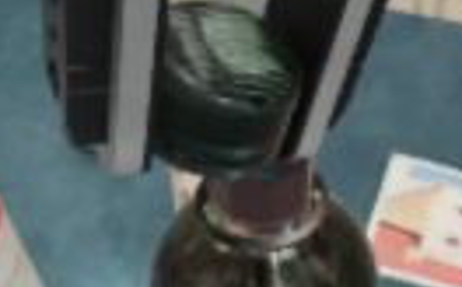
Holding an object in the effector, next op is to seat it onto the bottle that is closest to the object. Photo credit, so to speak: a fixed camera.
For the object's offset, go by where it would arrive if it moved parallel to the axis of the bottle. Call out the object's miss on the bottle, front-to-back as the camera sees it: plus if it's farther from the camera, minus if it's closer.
-6 mm
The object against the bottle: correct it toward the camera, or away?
away
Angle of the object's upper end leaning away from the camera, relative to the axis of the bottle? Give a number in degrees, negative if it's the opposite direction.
0
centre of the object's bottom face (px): (206, 125)
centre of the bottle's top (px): (260, 144)
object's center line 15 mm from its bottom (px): (223, 61)
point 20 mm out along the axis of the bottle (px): (257, 66)
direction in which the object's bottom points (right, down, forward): [-0.32, 0.56, 0.76]
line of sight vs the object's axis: 50°
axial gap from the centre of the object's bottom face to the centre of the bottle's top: 11 mm
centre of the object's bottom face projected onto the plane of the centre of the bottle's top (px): (211, 167)
